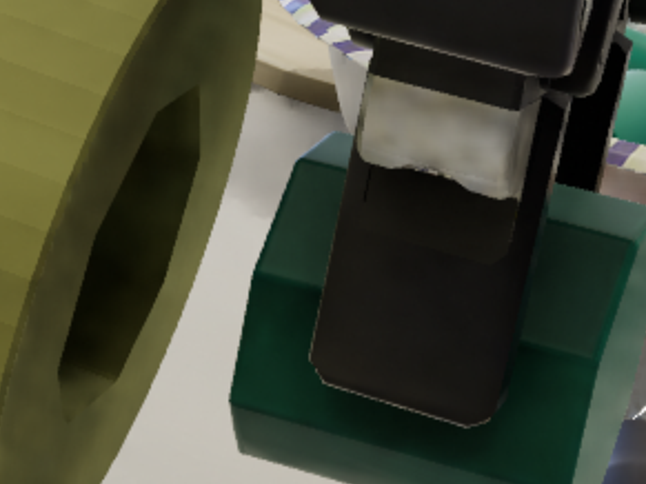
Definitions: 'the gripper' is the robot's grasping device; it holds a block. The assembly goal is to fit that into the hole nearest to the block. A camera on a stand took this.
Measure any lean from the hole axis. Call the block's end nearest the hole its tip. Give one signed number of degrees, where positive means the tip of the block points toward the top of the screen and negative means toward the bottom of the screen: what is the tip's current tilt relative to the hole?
-5

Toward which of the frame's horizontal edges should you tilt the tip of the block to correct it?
Toward the top edge

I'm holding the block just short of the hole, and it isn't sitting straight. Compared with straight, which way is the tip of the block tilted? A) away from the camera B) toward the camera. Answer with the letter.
A

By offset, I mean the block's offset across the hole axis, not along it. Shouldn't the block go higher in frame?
No

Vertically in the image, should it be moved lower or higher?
Lower
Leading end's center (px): x=281, y=295
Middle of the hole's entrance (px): x=132, y=259
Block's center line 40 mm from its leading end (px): x=615, y=384
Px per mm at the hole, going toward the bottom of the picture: 8.5
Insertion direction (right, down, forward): [-0.92, -0.33, 0.23]
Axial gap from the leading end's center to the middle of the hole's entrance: 18.3 mm
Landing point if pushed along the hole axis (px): x=137, y=241
